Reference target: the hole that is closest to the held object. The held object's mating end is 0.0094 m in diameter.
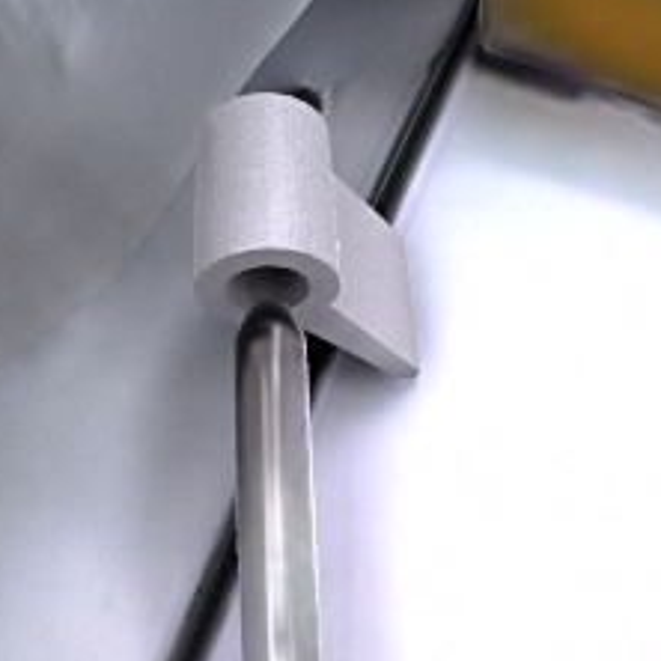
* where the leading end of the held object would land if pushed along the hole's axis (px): [267, 290]
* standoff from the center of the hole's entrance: 3.2 mm
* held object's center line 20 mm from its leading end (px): [273, 452]
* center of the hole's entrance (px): [267, 290]
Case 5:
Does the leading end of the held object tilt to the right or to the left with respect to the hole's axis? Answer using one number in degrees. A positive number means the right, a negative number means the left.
0
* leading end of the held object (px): [268, 310]
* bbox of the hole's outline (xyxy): [224, 266, 310, 312]
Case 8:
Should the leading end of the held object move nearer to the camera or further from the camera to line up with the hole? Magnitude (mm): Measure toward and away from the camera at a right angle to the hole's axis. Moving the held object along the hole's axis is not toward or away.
0.0 mm
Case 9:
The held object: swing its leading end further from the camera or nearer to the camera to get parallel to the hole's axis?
further
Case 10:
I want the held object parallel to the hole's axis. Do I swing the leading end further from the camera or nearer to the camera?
further
